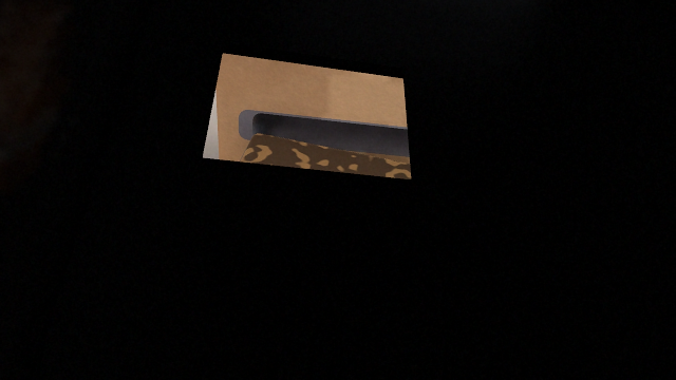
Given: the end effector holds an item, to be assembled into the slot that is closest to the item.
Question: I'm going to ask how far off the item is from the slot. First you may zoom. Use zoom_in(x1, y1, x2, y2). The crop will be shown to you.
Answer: zoom_in(210, 0, 550, 340)
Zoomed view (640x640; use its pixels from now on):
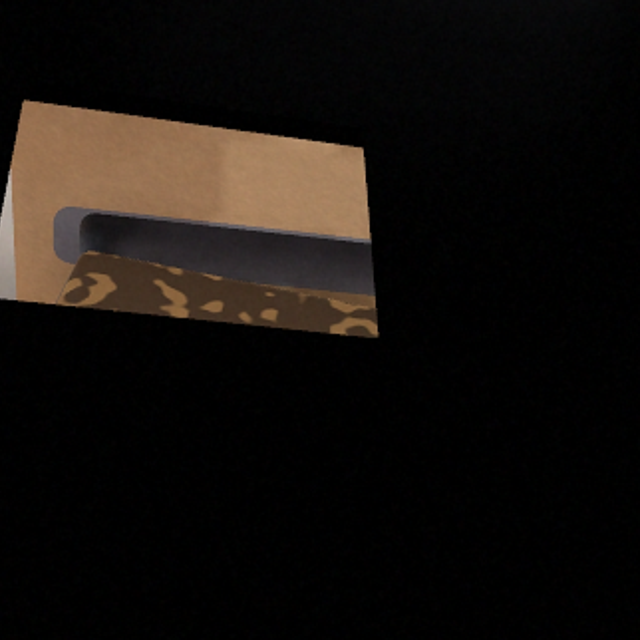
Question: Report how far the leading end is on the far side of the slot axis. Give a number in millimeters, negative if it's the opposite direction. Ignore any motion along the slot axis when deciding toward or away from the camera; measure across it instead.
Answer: 2
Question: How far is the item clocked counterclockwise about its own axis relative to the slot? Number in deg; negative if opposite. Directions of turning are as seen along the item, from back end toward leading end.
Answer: 0
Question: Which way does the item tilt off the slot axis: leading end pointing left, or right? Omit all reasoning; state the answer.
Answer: right
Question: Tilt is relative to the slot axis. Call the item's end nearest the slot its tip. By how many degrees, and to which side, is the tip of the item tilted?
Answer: 9° to the right
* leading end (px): (248, 297)
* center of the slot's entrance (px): (247, 254)
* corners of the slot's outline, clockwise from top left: (79, 211), (415, 248), (400, 295), (79, 261)
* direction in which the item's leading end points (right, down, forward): [0.15, -0.65, 0.75]
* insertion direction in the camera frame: [-0.02, -0.65, 0.76]
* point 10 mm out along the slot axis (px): (248, 278)
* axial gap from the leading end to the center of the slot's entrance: 15 mm
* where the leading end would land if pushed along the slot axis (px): (246, 261)
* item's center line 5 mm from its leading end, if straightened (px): (248, 311)
